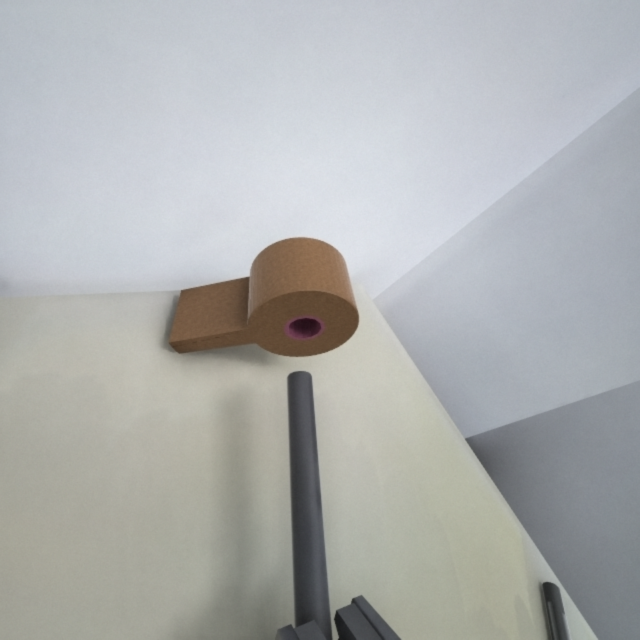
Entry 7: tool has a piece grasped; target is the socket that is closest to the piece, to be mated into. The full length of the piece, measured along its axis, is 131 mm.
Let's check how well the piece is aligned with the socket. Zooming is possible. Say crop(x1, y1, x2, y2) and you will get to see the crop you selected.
crop(230, 280, 410, 460)
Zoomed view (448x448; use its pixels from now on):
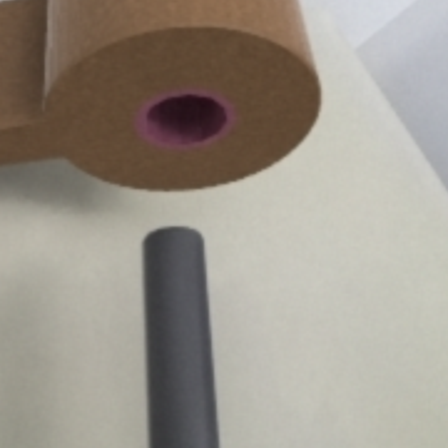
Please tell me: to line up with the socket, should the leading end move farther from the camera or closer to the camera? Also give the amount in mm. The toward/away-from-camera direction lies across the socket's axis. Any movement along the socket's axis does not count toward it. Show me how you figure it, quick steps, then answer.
Leading end at (172, 234), socket at (185, 120)
Gap along the axis ≈ 19.8 mm
Pushed straight in, it lands at (165, 141)
Its miss has a component of 18.9 px farther from the camera
Scale that way ≈ 3.06 px/mm
Offset = 18.9 / 3.06 = 6.2 mm
=> 6.2 mm closer
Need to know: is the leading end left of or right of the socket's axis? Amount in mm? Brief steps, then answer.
Leading end at (172, 234), socket at (185, 120)
Gap along the axis ≈ 19.8 mm
Pushed straight in, it lands at (165, 141)
Its miss has a component of 21.9 px left
Scale that way ≈ 5.31 px/mm
Offset = 21.9 / 5.31 = 4.1 mm
=> 4.1 mm left
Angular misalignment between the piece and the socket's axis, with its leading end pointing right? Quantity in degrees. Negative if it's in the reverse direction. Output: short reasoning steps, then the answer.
Leading end at (172, 234)
30 mm back along its center line: (182, 418)
If it were straight, that would be at (186, 413)
The difference has a component of 4.4 px left
At about 6.57 px/mm, that's 4.4 / 6.57 = 0.7 mm
Its tail end leans asin(0.7 / 30) = 1° that way, so its leading end points right
=> 1
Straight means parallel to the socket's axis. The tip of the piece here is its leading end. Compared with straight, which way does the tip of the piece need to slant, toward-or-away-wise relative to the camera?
Away from the camera
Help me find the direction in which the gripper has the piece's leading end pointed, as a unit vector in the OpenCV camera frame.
[-0.09, -0.86, 0.50]
